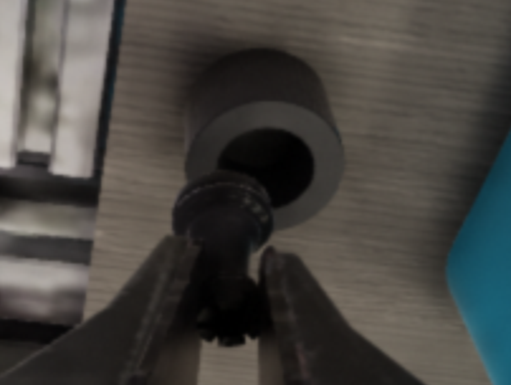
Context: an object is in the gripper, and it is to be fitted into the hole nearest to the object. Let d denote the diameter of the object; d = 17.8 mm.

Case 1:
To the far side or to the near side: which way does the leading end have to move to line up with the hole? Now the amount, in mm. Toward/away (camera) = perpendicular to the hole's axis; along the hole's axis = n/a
5 mm to the far side
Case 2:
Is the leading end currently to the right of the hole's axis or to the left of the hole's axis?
left
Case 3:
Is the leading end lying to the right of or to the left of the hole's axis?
left
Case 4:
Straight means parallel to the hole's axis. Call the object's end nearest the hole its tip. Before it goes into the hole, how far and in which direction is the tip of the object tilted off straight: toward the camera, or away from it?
6° toward the camera
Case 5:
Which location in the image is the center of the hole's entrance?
x=265, y=170
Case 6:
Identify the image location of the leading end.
x=221, y=206
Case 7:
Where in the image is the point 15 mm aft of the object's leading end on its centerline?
x=226, y=267
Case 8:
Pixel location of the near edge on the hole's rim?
x=260, y=127
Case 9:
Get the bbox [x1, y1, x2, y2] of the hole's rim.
[215, 127, 314, 210]
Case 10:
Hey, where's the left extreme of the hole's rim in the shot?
x=216, y=176
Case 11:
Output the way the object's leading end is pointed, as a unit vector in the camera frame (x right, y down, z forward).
[-0.01, -0.64, 0.76]
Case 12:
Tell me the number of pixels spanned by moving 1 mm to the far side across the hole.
4.3
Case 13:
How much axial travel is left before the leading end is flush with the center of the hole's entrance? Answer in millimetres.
17 mm
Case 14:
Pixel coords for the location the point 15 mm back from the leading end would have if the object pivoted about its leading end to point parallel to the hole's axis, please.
x=225, y=260
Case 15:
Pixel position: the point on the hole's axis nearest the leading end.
x=273, y=222
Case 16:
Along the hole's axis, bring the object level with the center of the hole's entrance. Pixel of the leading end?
x=217, y=155
